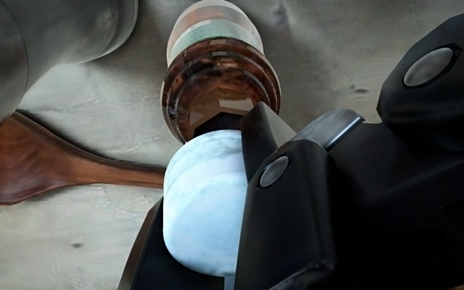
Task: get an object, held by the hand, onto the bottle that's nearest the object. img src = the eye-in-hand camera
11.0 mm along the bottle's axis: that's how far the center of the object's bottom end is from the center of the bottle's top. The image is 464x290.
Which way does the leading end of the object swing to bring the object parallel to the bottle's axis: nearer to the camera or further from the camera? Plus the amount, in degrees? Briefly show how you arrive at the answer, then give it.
Leading end at x=225, y=182
20 mm back along its center line: x=235, y=237
If it were straight, that would be at x=231, y=236
The difference has a component of 1.5 px further from the camera
At about 3.9 px/mm, that's 1.5 / 3.9 = 0.4 mm
Its tail end leans asin(0.4 / 20) = 1° that way, so its leading end points nearer to the camera
Final answer: further, 1 degree
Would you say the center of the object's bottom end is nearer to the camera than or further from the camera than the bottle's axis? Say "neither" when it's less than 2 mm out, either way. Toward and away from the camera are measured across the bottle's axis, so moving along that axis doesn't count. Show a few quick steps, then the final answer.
Leading end at x=225, y=182, bottle at x=228, y=148
Gap along the axis ≈ 11.0 mm
Pushed straight on, it lands at x=222, y=160
Its miss has a component of 11.2 px further from the camera
Scale that way ≈ 3.24 px/mm
Offset = 11.2 / 3.24 = 3.5 mm
Final answer: further
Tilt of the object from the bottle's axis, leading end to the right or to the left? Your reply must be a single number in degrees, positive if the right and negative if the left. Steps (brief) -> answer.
Leading end at x=225, y=182
20 mm back along its center line: x=235, y=237
If it were straight, that would be at x=231, y=236
The difference has a component of 3.8 px to the right
At about 5.02 px/mm, that's 3.8 / 5.02 = 0.8 mm
Its tail end leans asin(0.8 / 20) = 2° that way, so its leading end points to the left
Final answer: -2
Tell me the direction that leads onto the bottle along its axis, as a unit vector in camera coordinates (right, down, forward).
[-0.08, -0.45, 0.89]
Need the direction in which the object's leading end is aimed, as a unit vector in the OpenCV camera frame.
[-0.12, -0.46, 0.88]
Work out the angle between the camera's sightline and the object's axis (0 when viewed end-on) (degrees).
34 degrees
